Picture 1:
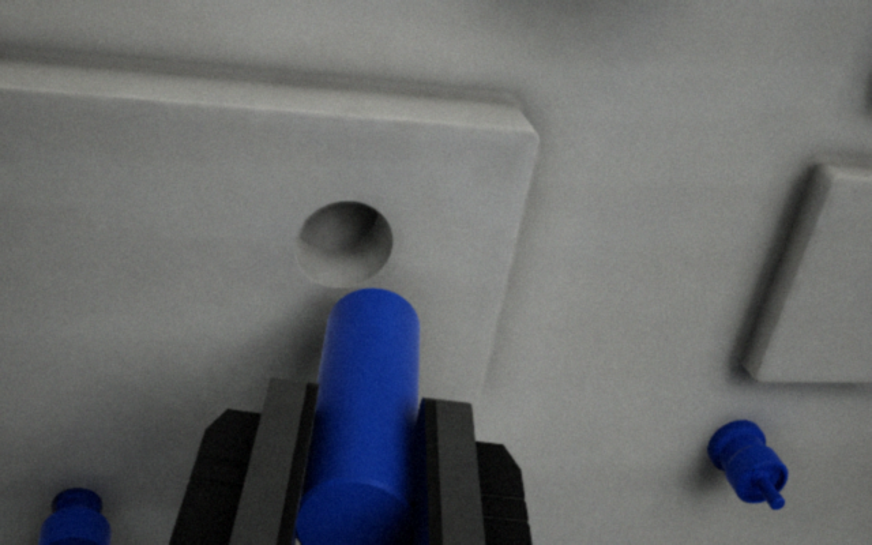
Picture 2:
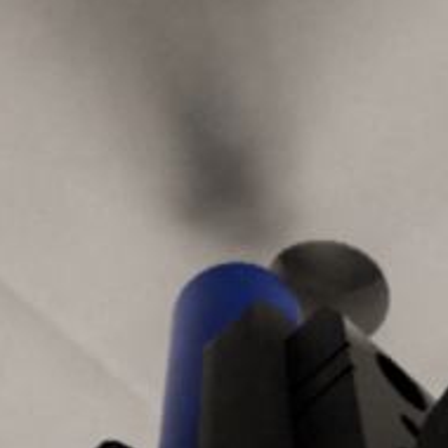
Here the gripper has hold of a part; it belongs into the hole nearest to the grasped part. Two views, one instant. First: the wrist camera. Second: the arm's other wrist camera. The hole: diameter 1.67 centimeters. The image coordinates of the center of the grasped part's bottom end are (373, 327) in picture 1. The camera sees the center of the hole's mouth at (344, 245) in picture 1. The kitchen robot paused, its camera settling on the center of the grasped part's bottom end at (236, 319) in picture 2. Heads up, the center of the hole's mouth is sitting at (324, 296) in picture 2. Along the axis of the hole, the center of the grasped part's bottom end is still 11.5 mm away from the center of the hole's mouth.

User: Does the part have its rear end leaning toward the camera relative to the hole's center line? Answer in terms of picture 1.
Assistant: yes
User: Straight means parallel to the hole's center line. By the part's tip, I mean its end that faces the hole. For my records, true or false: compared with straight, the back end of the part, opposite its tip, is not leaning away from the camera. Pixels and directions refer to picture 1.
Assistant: True
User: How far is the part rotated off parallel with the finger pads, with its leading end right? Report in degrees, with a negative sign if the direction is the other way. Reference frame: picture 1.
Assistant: 1
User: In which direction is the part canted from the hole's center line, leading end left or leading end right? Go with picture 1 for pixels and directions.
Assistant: right
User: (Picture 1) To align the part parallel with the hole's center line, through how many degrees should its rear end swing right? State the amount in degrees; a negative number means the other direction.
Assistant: 12
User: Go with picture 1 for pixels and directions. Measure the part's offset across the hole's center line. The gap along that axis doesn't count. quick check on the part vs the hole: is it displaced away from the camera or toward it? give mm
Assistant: away from the camera, 10.2 mm
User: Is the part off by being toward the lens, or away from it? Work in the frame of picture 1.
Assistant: Away from the lens, 10.2 mm.
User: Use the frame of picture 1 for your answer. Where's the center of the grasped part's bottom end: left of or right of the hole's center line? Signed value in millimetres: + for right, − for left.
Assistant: 0.7
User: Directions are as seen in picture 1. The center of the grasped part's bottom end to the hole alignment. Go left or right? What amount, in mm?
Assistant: left, 0.7 mm
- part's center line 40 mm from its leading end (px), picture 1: (358, 481)
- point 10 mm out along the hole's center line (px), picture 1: (353, 274)
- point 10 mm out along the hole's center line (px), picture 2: (316, 340)
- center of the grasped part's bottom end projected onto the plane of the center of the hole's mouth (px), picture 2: (250, 270)
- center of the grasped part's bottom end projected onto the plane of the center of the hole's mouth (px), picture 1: (362, 291)
